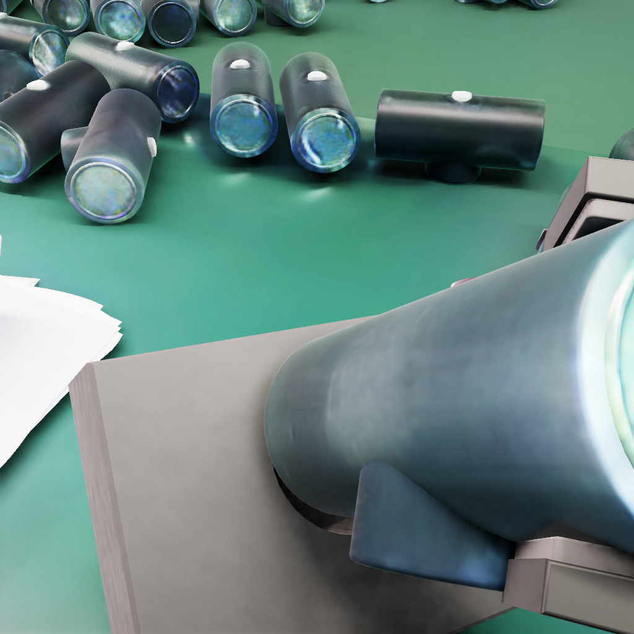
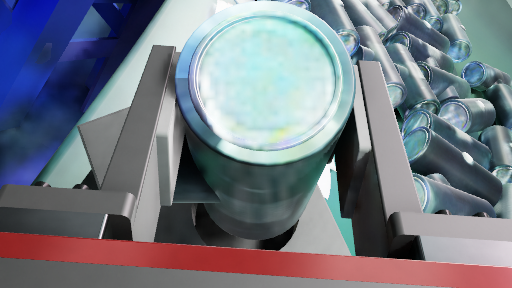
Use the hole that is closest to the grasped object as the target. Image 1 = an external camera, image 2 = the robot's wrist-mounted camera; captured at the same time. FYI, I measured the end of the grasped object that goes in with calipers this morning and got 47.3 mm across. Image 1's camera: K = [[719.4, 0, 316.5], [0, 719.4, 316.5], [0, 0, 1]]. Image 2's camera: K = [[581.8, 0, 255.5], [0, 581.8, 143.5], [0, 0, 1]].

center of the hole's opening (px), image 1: (352, 443)
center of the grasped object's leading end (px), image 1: (346, 422)
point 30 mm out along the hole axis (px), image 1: (408, 438)
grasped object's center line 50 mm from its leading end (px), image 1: (455, 411)
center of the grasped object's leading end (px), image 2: (255, 186)
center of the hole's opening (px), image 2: (246, 206)
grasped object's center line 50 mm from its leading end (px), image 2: (258, 150)
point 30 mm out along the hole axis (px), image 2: (247, 189)
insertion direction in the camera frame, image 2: [-0.04, 0.33, 0.94]
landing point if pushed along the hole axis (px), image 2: (254, 191)
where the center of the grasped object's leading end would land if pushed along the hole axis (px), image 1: (332, 424)

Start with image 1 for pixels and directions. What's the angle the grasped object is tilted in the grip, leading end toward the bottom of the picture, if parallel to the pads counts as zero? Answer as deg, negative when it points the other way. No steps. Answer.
-1

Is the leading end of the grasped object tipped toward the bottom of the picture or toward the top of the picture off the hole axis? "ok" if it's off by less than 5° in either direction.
ok

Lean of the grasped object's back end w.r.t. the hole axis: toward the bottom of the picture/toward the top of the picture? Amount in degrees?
down, 1°

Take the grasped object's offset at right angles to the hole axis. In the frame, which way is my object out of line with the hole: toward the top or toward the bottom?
top

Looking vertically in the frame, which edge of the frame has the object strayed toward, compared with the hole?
The top edge

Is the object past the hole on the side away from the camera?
No

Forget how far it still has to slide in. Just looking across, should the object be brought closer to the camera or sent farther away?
farther away

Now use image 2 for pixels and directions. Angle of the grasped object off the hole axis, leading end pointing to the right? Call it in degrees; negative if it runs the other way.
1

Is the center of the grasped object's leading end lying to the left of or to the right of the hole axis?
right

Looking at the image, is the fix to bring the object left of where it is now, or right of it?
The fix is to bring it left.
